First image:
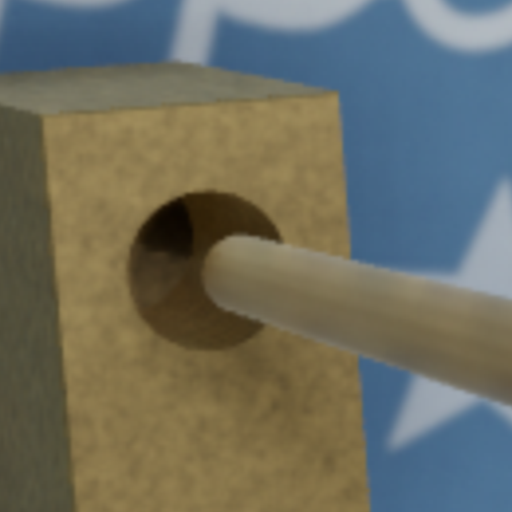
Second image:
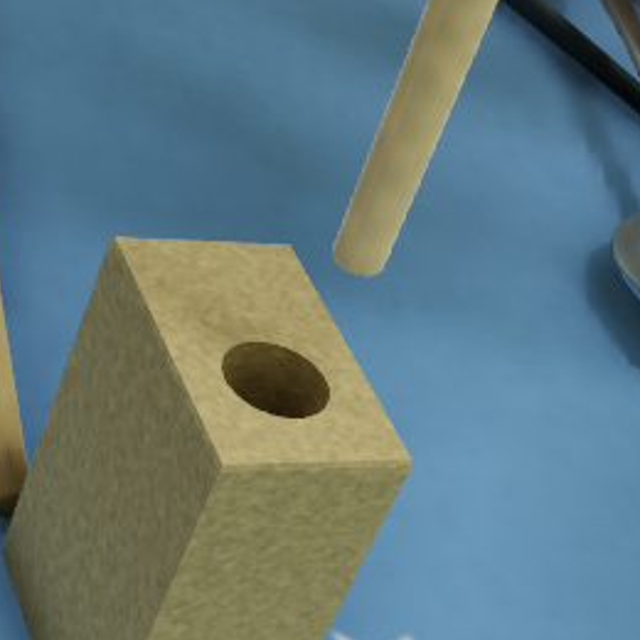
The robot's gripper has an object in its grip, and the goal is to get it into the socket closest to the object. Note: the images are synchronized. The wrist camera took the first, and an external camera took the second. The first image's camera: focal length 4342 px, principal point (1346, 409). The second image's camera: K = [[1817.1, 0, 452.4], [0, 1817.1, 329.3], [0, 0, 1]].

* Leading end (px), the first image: (237, 272)
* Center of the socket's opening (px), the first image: (208, 271)
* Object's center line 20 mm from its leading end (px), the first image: (353, 306)
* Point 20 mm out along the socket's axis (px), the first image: (301, 304)
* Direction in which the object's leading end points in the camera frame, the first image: [-0.51, -0.11, 0.85]
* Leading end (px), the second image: (356, 262)
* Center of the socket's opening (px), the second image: (276, 379)
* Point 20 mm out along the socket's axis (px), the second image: (362, 181)
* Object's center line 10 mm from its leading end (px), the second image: (398, 157)
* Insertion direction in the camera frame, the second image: [-0.38, 0.75, 0.54]
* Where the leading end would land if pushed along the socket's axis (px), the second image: (299, 389)
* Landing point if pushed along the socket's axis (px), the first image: (178, 252)
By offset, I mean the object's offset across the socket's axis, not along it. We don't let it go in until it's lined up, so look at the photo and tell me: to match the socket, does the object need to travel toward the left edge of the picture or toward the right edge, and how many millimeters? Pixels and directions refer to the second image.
Toward the left edge, 2.0 mm
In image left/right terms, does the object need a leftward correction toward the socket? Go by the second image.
Yes
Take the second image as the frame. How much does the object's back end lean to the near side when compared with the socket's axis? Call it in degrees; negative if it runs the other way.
1
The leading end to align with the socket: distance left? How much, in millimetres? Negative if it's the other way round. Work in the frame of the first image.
-1.7
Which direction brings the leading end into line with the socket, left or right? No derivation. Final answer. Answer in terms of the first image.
Right
